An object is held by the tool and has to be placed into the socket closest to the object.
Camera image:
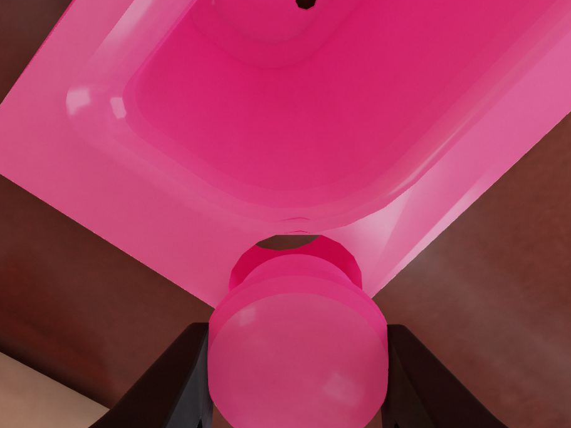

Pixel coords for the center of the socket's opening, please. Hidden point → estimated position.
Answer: [295, 287]
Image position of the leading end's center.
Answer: [297, 312]
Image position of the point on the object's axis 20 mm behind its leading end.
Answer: [297, 375]
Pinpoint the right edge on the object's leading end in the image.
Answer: [360, 304]
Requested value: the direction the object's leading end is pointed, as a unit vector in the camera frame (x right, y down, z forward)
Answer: [0.05, -0.31, 0.95]
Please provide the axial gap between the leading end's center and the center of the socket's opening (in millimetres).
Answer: 5.0 mm
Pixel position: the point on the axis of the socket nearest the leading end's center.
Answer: [298, 304]
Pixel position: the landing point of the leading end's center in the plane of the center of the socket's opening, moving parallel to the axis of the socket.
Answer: [294, 295]
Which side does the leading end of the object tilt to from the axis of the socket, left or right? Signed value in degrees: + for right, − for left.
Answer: 4.2
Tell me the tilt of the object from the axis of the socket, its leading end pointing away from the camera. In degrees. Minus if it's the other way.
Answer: 10.4
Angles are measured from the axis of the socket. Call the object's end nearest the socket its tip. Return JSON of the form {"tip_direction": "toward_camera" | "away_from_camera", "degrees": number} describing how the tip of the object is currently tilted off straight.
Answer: {"tip_direction": "away_from_camera", "degrees": 10.4}
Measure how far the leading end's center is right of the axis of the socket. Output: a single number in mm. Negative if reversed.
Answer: -0.4
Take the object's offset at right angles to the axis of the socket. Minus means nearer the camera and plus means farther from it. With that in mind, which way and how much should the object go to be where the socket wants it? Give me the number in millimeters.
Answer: -1.7 mm
